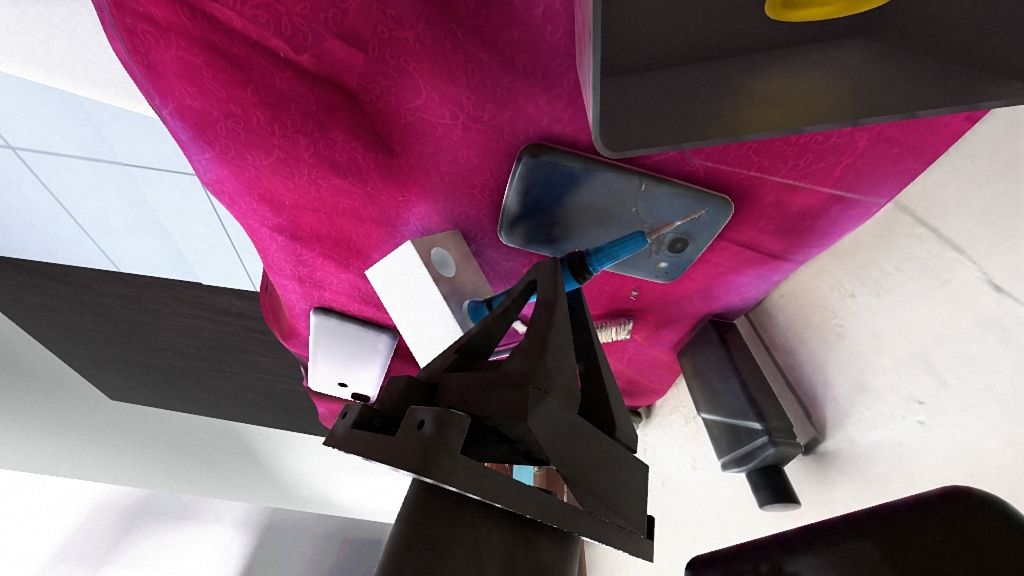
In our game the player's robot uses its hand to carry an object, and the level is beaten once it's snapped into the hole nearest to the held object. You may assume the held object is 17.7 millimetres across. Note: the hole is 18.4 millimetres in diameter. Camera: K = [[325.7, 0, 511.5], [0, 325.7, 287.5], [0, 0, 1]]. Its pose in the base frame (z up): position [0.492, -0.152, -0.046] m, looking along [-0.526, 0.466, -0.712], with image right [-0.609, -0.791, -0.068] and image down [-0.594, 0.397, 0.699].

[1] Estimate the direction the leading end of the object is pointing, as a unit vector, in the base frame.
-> [0.00, 1.00, -0.03]

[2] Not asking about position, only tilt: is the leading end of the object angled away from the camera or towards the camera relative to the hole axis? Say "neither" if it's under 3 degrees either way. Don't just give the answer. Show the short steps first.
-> Leading end at (477, 313)
50 mm back along its center line: (552, 279)
If it were straight, that would be at (552, 277)
The difference has a component of 0.8 px towards the camera
At about 0.72 px/mm, that's 0.8 / 0.72 = 1.1 mm
Its rear end leans asin(1.1 / 50) = 1° that way, so its leading end points away from the camera
So: neither

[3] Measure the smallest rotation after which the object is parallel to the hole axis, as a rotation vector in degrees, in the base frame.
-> [2, 0, 0]

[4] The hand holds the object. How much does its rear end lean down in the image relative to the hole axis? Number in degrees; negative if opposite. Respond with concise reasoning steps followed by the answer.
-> Leading end at (477, 313)
50 mm back along its center line: (552, 279)
If it were straight, that would be at (552, 277)
The difference has a component of 2.1 px down in the image
At about 2.02 px/mm, that's 2.1 / 2.02 = 1.0 mm
Its rear end leans asin(1.0 / 50) = 1° that way, so its leading end points up in the image
So: 1

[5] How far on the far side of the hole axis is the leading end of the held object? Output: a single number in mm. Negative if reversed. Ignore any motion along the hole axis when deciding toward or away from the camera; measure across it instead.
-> 1.7

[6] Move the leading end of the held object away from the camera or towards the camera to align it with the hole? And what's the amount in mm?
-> Towards, 1.7 mm

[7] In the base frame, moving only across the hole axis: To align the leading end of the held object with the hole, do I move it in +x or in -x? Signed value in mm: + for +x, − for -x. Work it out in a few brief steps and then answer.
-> Move down in the image ≈ -0.1 mm, along [-0.79, 0.00, 0.62]
Move away from the camera ≈ -1.7 mm, along [-0.62, 0.00, -0.79]
x: -0.1 × -0.79 + -1.7 × -0.62 = 1.1 mm
So: 1.1

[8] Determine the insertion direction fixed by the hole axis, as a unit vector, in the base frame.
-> [0.00, 1.00, 0.00]
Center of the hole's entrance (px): (473, 315)
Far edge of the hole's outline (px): (482, 311)
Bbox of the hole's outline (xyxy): [462, 300, 484, 330]
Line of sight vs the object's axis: 54 degrees
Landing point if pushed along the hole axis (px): (475, 314)
